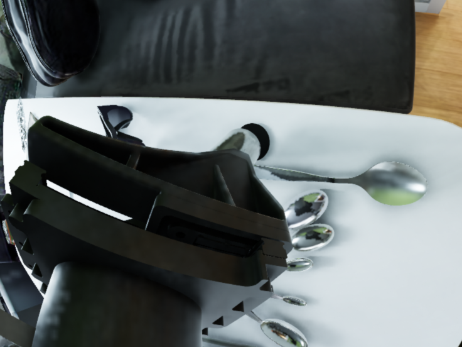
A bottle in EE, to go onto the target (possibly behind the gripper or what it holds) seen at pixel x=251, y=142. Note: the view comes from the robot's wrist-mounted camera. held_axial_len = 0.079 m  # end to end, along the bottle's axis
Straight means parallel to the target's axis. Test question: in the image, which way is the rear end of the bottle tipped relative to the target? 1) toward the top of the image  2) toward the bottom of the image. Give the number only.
2

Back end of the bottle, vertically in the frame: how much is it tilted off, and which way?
20.2°, down

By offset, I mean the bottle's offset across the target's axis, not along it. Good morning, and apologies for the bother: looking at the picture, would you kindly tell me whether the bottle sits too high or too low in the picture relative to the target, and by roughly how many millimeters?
Too low, by 4 mm

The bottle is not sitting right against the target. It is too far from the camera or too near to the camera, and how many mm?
Too far from the camera, by 3 mm.

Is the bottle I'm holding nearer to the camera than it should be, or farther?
It's farther than it should be.

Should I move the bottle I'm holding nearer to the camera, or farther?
I should move it nearer.

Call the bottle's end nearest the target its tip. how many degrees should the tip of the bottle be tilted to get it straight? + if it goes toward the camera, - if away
+7.7°

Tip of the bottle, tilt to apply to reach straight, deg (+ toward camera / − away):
7.7°
